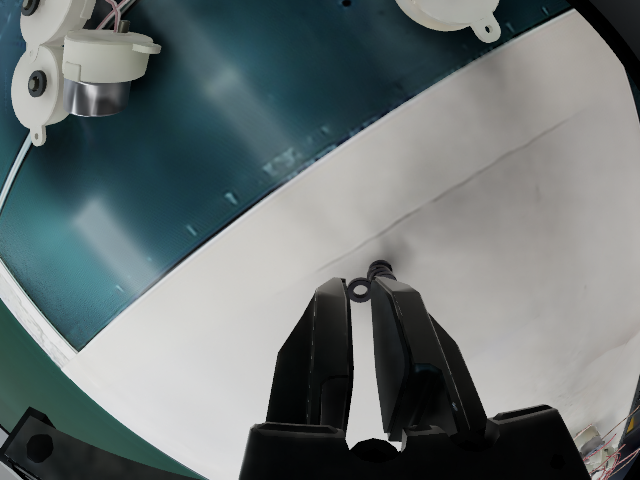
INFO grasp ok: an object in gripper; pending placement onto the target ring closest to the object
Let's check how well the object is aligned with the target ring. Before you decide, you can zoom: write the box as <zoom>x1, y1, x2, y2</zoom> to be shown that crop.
<zoom>290, 210, 430, 350</zoom>
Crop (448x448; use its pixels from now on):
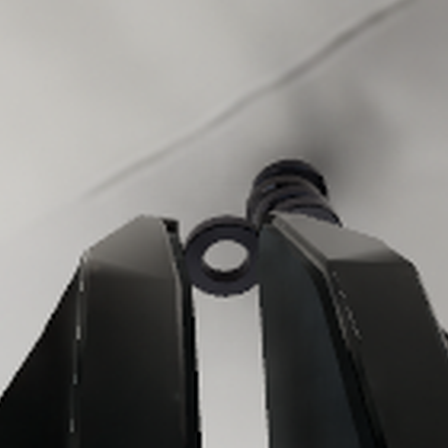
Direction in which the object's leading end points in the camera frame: [0.04, -0.40, 0.92]
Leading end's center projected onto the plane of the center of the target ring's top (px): (221, 225)

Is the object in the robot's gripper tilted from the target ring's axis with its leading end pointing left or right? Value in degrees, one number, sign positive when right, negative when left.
+1
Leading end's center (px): (225, 251)
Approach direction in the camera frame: [0.03, -0.41, 0.91]
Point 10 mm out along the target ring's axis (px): (317, 290)
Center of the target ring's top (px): (304, 240)
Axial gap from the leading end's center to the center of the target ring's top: 5.4 mm

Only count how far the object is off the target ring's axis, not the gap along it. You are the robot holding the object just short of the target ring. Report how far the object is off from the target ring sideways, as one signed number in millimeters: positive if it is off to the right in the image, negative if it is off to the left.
-8.9 mm

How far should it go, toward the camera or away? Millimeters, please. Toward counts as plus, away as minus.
-4.3 mm
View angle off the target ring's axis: 34°
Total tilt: 1°
